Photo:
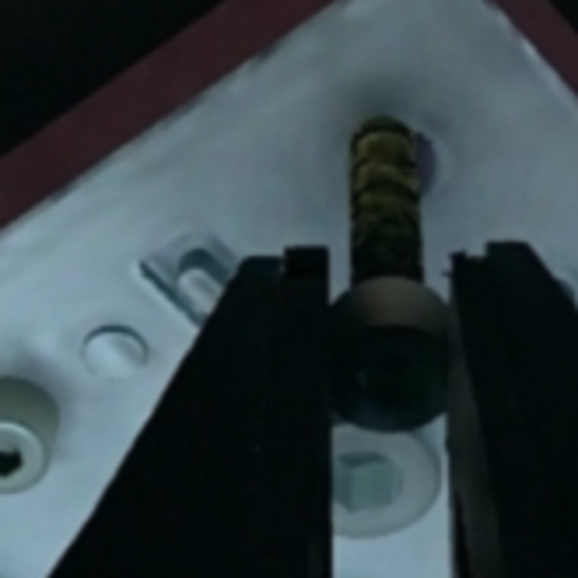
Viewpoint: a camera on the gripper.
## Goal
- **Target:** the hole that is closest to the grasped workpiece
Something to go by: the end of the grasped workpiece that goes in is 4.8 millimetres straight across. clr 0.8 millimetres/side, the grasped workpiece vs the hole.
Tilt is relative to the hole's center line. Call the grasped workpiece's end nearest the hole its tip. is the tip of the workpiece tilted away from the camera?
yes
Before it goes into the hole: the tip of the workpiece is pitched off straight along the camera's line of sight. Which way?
Away from the lens
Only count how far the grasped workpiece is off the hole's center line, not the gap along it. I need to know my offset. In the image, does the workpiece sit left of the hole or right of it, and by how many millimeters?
Left of it, 0.8 mm
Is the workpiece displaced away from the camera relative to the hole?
No
